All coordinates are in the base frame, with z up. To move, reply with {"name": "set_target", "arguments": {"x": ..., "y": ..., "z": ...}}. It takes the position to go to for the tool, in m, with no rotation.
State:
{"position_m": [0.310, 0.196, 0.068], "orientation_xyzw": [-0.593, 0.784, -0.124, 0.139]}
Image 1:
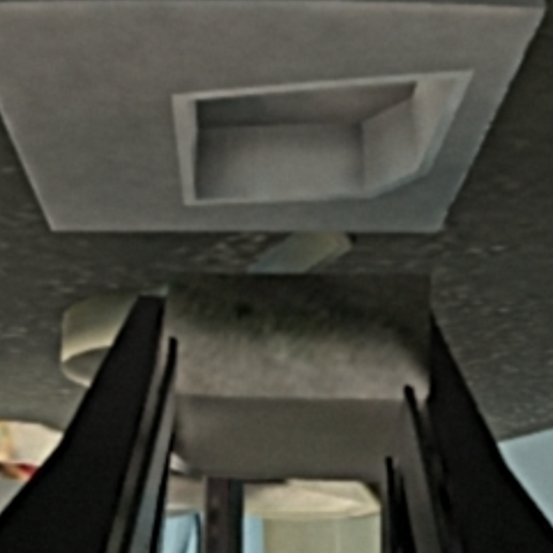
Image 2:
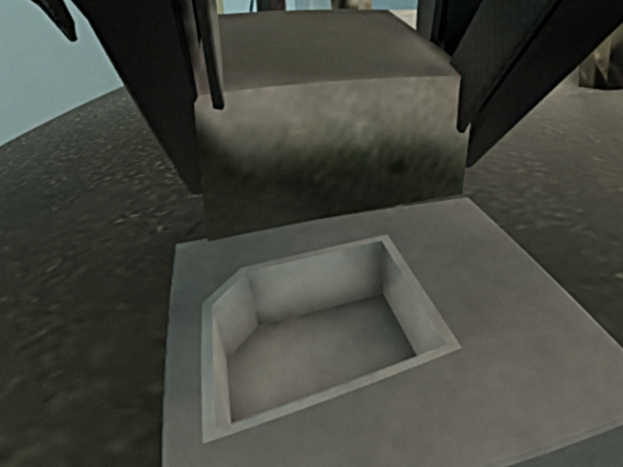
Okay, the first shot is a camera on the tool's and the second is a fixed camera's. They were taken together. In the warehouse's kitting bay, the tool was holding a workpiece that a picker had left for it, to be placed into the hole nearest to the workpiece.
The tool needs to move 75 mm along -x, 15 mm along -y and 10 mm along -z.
{"name": "set_target", "arguments": {"x": 0.235, "y": 0.181, "z": 0.058}}
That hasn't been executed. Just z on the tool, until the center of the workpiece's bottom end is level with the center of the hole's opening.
{"name": "set_target", "arguments": {"x": 0.310, "y": 0.196, "z": 0.042}}
